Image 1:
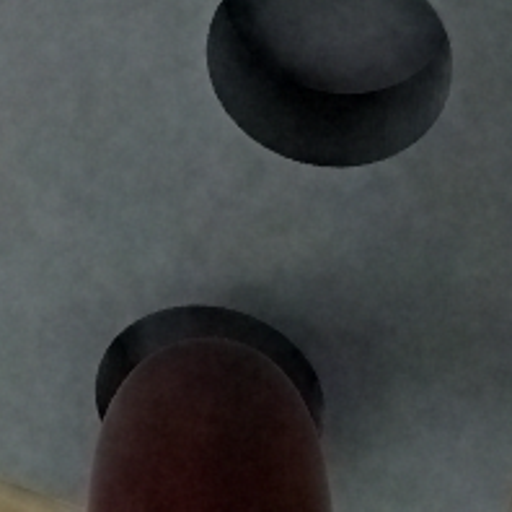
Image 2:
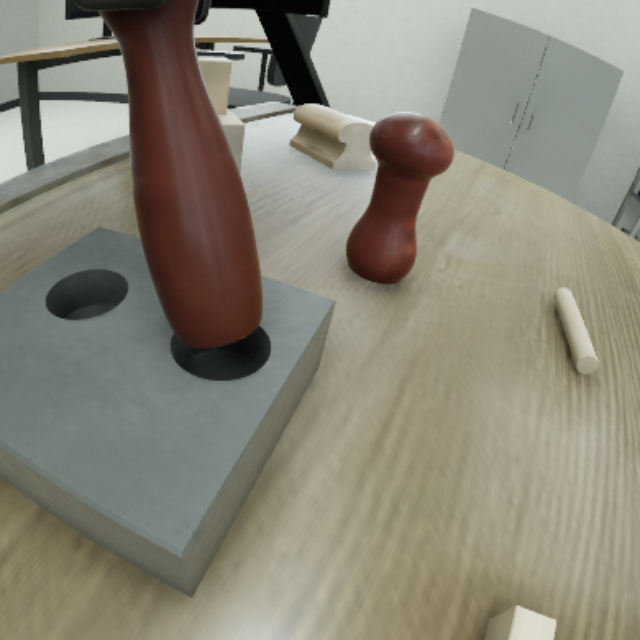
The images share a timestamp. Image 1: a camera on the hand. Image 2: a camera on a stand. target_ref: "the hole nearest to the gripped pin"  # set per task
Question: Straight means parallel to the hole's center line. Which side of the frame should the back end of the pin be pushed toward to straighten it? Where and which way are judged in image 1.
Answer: Left
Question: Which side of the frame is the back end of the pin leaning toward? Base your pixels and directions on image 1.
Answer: Right
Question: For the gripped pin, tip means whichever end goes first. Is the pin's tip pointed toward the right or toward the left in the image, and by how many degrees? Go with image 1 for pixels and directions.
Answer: Toward the left, 4.9°
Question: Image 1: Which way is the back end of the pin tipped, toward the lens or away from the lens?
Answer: Toward the lens
